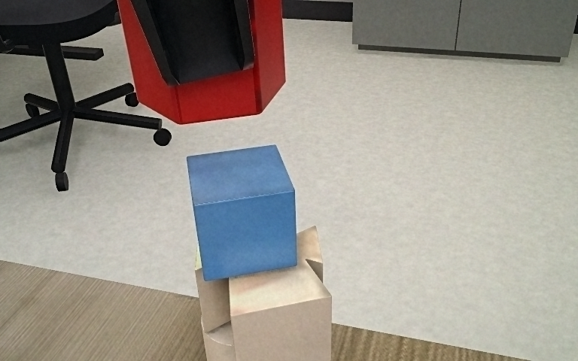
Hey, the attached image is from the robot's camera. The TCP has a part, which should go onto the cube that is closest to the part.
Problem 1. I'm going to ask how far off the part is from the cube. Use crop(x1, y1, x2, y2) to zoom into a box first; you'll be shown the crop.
crop(50, 0, 330, 280)
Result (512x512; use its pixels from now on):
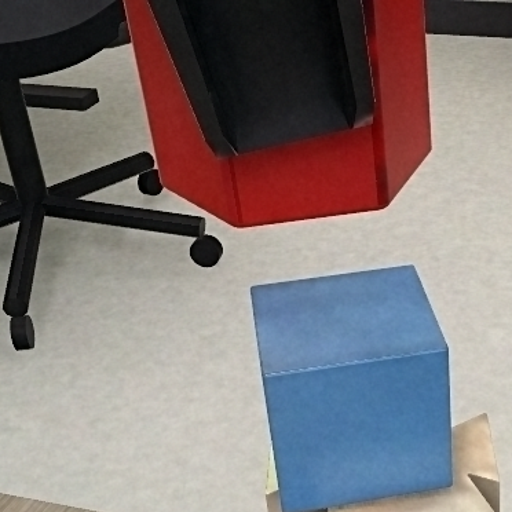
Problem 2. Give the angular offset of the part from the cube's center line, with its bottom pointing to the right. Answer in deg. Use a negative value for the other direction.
+0.8
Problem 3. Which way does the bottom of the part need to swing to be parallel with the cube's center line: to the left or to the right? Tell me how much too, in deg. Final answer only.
Left, 0.8°
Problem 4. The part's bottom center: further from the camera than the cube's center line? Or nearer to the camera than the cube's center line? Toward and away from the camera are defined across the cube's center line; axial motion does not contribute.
Further
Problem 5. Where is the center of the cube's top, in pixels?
(344, 314)
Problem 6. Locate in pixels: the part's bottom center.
(299, 169)
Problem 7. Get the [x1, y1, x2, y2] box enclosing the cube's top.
[248, 262, 451, 376]
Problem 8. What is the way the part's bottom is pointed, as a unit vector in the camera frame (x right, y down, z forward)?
[0.05, 0.85, 0.53]
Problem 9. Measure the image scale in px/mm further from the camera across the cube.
3.0
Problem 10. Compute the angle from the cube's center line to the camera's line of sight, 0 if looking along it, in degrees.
59.1°
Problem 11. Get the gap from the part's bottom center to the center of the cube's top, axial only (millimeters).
24.5 mm
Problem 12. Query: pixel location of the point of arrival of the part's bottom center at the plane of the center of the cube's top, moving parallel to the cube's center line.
(314, 297)
